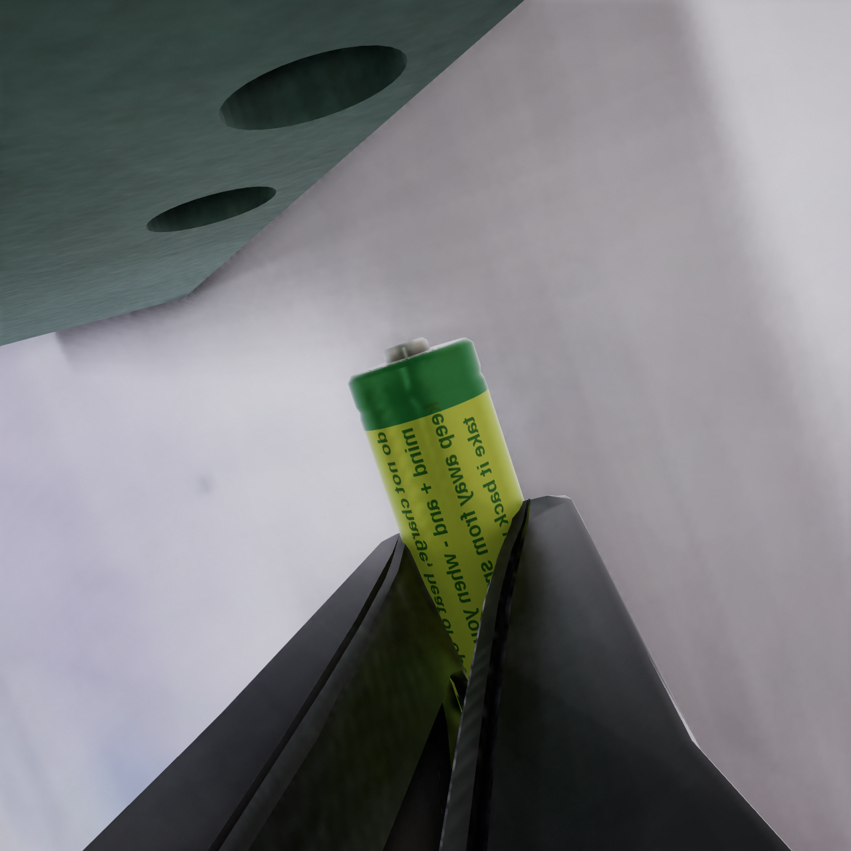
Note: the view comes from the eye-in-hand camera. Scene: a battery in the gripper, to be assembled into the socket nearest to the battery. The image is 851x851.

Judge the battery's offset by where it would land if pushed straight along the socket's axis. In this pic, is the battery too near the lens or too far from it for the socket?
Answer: Too far
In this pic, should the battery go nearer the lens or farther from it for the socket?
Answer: Nearer
